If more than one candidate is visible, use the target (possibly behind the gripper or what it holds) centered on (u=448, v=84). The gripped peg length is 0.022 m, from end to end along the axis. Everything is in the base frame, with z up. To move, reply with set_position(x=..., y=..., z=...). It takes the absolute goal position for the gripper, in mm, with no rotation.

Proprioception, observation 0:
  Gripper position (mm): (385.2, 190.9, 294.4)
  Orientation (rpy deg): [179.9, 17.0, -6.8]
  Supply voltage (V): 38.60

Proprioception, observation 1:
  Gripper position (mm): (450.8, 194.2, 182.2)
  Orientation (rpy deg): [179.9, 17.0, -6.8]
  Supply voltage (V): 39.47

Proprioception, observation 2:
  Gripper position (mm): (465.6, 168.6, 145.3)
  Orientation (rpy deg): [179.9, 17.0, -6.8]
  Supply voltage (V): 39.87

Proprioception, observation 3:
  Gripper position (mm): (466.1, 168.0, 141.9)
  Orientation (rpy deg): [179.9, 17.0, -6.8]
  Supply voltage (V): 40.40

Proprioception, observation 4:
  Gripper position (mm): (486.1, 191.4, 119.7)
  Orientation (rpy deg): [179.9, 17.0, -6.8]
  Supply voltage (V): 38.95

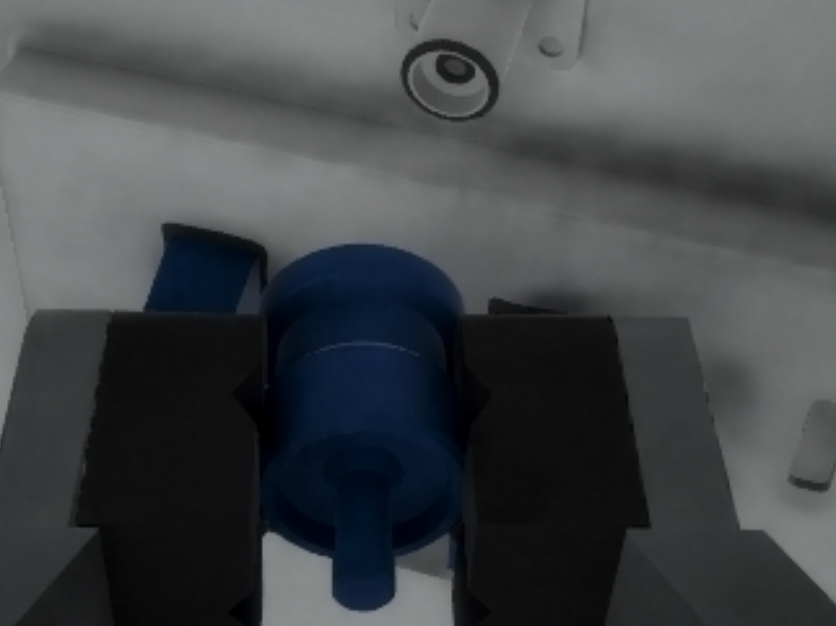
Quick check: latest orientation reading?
[179.9, 17.0, -6.8]

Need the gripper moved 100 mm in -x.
set_position(x=386.1, y=191.4, z=119.7)

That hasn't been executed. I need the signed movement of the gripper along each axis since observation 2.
(20.5, 22.8, -25.6)
